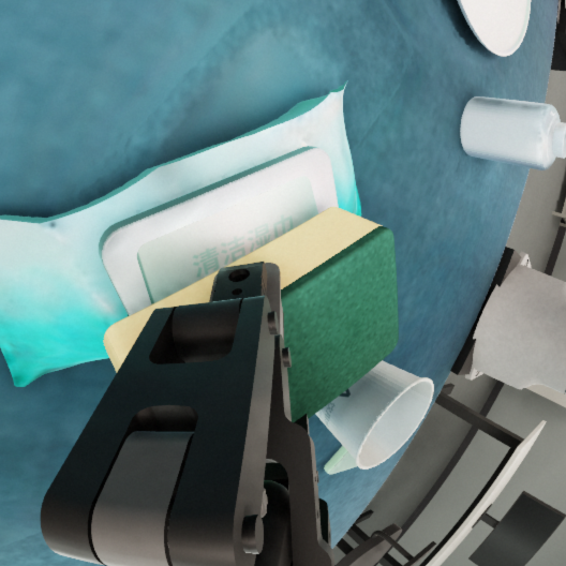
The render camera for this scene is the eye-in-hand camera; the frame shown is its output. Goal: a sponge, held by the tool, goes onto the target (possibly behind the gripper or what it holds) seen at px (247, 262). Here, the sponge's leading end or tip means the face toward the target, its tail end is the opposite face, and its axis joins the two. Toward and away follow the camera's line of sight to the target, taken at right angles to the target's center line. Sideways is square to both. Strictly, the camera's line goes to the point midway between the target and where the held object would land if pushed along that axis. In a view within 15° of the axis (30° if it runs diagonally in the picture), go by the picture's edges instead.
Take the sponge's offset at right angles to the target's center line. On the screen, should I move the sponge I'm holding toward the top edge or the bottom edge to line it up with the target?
top
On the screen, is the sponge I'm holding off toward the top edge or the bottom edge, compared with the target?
bottom
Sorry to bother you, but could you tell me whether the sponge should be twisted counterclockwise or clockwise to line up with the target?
Clockwise
